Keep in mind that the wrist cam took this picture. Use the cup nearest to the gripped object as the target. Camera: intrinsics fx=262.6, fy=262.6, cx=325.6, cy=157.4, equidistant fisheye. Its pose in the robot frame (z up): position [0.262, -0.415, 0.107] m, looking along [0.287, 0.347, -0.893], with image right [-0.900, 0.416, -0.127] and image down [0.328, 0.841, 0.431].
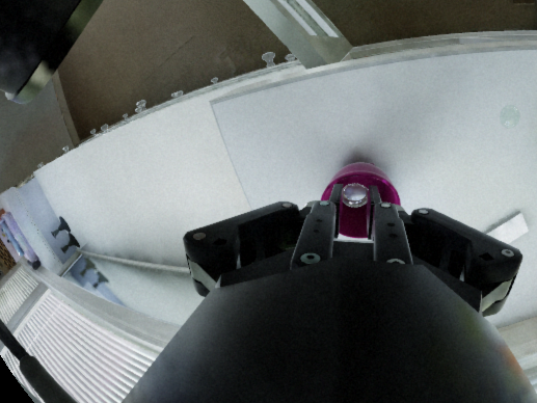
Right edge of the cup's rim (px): [397, 210]
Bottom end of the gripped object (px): [355, 192]
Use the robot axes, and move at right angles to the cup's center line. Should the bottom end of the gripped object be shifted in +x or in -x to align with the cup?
+x
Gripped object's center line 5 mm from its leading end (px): [354, 197]
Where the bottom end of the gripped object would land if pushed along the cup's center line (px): [355, 189]
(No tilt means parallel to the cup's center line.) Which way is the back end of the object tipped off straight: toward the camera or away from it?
The back end is tipped away from the camera.
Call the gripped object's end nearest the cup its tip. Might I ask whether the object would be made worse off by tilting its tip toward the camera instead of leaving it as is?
Yes
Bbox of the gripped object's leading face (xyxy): [341, 182, 369, 202]
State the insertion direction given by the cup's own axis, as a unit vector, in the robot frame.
[0.00, 0.00, -1.00]
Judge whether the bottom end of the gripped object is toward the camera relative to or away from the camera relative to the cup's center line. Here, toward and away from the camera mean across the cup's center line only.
Toward
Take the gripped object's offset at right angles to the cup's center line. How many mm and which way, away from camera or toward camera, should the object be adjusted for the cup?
16.6 mm away from the camera.
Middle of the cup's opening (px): [360, 209]
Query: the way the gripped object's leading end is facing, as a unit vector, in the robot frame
[-0.05, -0.14, -0.99]
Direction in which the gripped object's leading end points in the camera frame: [0.11, -0.56, 0.82]
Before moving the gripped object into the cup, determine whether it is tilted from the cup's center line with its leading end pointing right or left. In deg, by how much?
0.4 deg left
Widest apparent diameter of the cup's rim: 76 px
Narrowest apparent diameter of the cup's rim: 61 px
